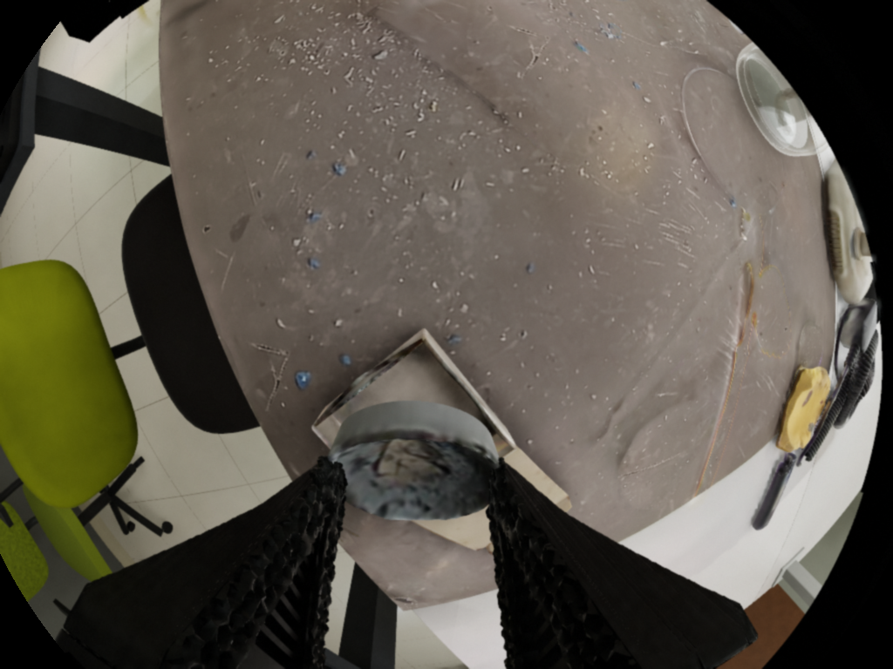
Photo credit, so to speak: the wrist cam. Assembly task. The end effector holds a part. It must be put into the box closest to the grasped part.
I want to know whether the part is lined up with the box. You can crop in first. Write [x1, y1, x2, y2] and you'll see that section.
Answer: [220, 270, 540, 590]
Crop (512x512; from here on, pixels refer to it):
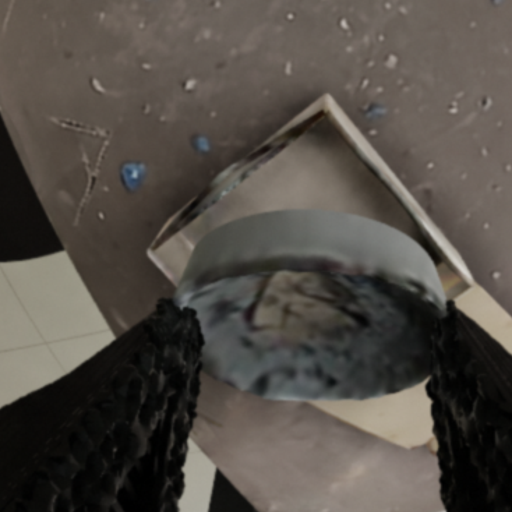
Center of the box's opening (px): (312, 276)
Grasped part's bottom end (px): (311, 292)
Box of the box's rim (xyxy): [149, 114, 472, 396]
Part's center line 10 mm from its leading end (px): (310, 335)
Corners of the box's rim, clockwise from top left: (149, 253), (326, 114), (472, 288), (302, 396)
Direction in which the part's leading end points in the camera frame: [-0.04, -0.57, 0.82]
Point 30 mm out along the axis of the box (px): (307, 365)
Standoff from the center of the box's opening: 11.2 mm
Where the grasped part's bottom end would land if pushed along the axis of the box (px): (312, 264)

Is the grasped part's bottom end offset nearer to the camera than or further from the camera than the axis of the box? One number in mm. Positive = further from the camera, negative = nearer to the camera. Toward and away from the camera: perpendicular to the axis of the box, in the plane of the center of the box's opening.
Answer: -3.1

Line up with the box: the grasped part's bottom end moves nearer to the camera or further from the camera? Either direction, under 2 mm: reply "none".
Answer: Further

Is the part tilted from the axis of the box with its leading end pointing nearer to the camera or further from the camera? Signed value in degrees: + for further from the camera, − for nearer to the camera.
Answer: -22

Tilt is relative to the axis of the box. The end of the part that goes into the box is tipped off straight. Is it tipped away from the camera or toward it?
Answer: toward
